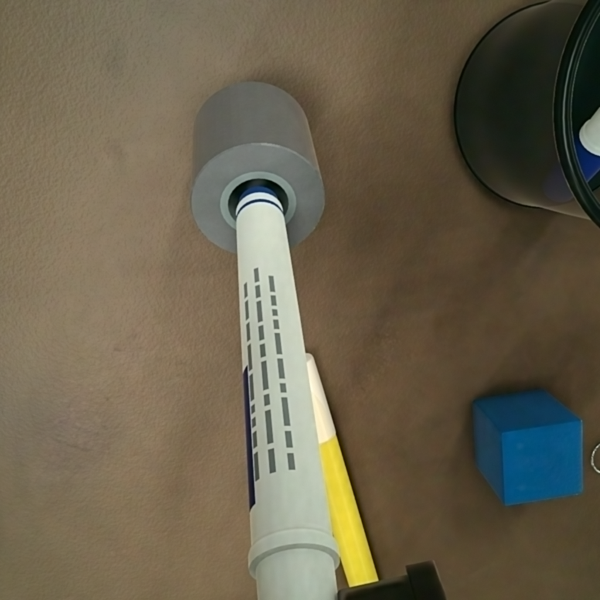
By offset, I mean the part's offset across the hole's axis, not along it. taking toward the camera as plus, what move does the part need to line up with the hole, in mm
-2.5 mm
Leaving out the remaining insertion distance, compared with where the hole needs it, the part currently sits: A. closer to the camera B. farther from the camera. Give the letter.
A
